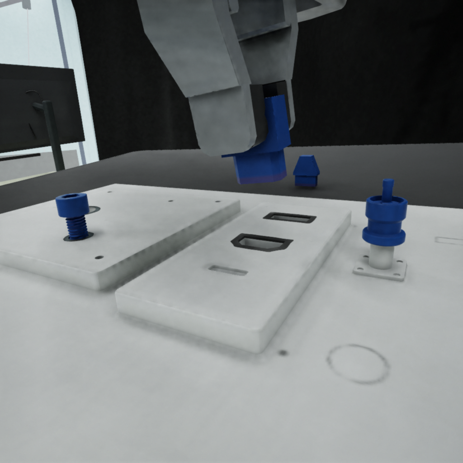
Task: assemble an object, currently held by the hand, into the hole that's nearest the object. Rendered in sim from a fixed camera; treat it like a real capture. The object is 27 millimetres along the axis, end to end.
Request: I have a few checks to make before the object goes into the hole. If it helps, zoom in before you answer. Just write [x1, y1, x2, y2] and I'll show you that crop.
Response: [160, 130, 360, 330]
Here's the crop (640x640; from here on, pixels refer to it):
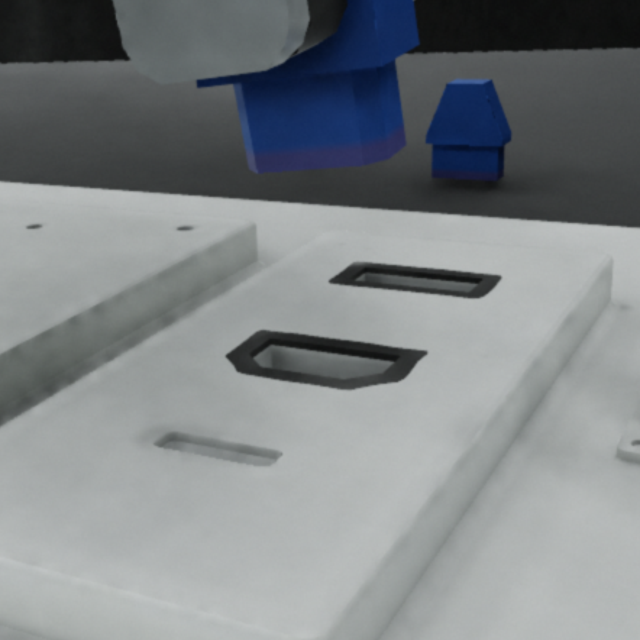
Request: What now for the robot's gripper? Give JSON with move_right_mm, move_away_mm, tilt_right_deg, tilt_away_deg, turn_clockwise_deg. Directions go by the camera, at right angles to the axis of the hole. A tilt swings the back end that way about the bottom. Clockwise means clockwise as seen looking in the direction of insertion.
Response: {"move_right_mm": -1.1, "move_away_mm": 9.3, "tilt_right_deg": 8, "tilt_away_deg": 2, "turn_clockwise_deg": 0}
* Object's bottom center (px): (323, 160)
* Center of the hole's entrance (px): (318, 359)
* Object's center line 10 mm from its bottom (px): (308, 70)
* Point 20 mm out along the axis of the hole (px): (314, 205)
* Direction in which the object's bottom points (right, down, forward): [0.19, 0.92, 0.34]
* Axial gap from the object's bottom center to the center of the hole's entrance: 27.2 mm
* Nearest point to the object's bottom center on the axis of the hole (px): (313, 145)
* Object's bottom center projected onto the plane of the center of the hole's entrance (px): (327, 387)
